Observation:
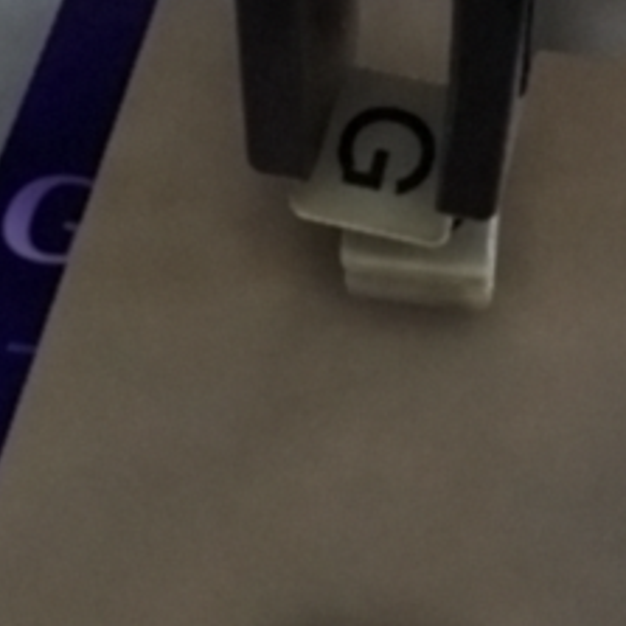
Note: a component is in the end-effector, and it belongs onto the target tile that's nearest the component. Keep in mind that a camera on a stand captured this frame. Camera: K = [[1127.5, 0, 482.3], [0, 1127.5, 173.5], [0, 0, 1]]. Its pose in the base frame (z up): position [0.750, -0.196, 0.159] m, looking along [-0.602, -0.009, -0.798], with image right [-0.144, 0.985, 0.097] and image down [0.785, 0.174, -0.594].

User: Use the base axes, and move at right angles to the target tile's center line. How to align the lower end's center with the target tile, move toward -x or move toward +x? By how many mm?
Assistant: 2.0 mm -x

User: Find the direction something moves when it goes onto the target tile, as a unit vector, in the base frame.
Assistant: [0.00, 0.00, -1.00]

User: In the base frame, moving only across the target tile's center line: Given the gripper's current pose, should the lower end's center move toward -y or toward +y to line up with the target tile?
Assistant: +y

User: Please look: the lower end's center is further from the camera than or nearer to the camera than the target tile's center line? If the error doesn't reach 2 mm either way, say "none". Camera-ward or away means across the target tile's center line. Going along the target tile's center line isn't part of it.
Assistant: none
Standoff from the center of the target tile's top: 9.8 mm
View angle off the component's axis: 14.3°

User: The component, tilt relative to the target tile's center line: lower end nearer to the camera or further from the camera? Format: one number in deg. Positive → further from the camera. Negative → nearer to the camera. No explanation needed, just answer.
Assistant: 24.5
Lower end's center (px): (387, 157)
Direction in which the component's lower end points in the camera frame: [0.01, 0.21, 0.98]
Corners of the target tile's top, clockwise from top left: (360, 131), (501, 148), (491, 268), (338, 250)
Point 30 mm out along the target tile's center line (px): (438, 39)

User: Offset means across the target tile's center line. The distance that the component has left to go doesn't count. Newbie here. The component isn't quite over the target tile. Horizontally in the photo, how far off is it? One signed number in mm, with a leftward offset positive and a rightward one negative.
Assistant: +4.9 mm

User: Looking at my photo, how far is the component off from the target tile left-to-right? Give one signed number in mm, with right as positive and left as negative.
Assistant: -4.9 mm

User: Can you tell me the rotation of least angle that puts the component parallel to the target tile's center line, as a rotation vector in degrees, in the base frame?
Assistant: [-2, -25, 0]
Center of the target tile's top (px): (423, 197)

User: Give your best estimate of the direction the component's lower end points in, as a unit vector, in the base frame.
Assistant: [-0.42, 0.04, -0.91]

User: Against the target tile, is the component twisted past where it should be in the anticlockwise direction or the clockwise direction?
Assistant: clockwise

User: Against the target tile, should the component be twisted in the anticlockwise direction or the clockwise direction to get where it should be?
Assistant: anticlockwise
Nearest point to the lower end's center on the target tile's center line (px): (427, 151)
